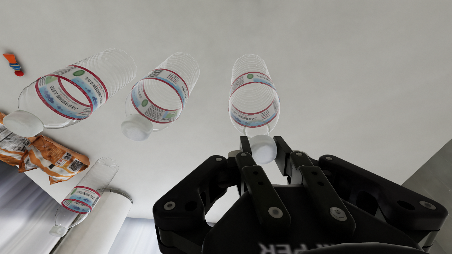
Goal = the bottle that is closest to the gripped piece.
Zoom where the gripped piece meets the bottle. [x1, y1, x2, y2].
[200, 110, 300, 210]
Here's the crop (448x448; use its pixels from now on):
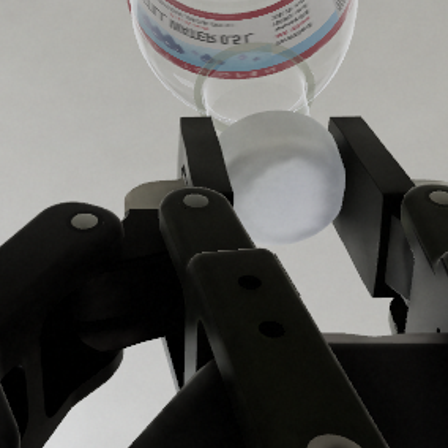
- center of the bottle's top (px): (258, 122)
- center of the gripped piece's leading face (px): (271, 163)
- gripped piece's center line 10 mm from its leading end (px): (279, 193)
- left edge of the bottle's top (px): (207, 128)
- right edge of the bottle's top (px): (310, 115)
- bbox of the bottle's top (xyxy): [207, 82, 310, 159]
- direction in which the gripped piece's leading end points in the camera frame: [0.01, -0.50, 0.86]
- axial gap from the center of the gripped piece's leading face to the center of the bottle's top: 7 mm
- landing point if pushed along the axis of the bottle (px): (267, 140)
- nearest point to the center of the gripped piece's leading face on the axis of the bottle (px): (261, 145)
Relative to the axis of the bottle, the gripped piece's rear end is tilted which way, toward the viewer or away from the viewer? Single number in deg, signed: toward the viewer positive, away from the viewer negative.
7
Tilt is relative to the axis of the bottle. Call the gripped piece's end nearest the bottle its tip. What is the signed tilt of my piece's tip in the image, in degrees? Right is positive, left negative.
-4°
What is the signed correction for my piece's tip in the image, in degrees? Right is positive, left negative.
4°
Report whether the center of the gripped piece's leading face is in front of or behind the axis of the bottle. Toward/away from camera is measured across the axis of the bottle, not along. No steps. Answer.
behind
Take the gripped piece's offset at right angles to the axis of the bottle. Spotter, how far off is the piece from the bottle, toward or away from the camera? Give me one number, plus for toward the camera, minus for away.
-6 mm
